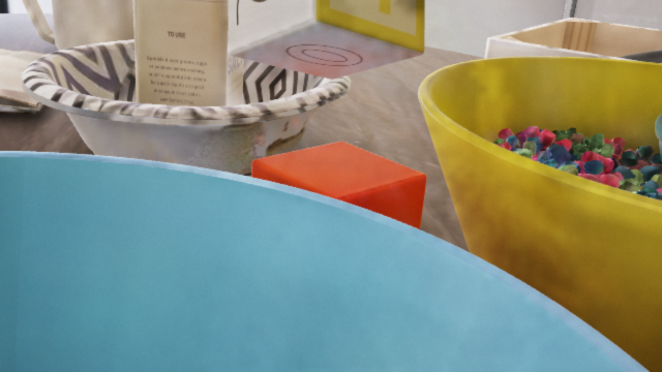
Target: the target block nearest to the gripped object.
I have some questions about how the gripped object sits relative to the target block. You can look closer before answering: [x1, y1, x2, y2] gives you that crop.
[180, 0, 530, 350]
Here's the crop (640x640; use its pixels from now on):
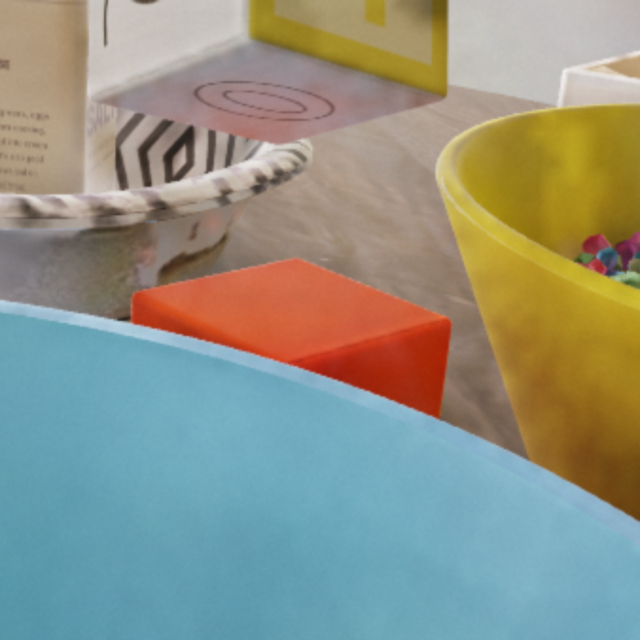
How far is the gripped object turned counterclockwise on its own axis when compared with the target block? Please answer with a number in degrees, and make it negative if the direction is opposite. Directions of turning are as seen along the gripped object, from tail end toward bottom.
-3
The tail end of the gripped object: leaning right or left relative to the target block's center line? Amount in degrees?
3 degrees left
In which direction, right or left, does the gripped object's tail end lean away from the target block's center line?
left
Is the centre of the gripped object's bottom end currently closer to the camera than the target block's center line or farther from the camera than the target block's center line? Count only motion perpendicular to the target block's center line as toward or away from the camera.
closer
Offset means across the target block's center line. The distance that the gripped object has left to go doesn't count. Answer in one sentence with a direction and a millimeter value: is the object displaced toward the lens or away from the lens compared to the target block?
It is displaced 2.6 mm toward the lens.
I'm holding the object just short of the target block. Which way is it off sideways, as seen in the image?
Left.
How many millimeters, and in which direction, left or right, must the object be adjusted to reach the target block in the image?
4.9 mm, right
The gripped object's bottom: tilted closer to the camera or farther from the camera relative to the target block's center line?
closer
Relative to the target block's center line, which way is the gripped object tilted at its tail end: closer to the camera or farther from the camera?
farther
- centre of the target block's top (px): (292, 303)
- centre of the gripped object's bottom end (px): (265, 102)
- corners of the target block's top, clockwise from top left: (127, 289), (297, 253), (457, 317), (285, 367)
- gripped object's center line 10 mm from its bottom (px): (267, 16)
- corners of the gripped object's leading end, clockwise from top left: (82, 102), (247, 39), (452, 101), (279, 148)
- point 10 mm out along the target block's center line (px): (298, 225)
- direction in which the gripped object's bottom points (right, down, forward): [-0.02, 1.00, -0.09]
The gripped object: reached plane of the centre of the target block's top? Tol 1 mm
no
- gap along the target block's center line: 25.1 mm
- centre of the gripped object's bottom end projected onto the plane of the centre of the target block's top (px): (251, 307)
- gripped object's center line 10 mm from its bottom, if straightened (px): (272, 12)
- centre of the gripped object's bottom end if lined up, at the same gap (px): (308, 101)
